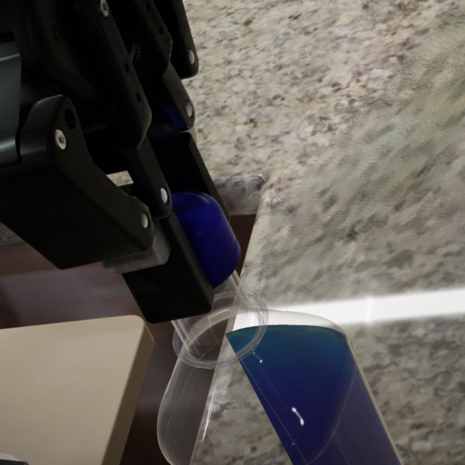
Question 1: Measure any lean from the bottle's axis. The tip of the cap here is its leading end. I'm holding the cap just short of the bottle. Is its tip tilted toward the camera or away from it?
Toward the camera.
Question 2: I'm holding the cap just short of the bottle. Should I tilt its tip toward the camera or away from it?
Away from the camera.
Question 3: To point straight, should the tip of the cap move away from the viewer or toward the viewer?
away
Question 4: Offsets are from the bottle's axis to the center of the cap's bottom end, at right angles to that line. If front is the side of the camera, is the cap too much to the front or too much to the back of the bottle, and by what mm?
Too much to the front, 1.3 mm.
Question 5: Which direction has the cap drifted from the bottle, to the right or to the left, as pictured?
It has drifted to the right.
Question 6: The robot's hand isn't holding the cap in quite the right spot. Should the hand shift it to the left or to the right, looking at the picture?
It should shift it to the left.
